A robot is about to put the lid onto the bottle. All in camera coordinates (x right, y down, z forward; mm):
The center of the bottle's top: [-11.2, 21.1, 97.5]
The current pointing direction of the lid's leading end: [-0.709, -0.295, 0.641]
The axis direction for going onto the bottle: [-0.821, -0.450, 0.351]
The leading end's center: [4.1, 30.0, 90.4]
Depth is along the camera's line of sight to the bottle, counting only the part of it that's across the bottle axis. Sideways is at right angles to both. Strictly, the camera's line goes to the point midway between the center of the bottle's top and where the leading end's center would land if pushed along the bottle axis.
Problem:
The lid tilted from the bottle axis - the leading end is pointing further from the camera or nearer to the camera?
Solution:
Further

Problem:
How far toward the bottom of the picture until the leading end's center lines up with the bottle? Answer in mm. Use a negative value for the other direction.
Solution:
-1

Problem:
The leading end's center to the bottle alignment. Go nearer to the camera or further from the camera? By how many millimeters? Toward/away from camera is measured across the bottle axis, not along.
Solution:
0 mm
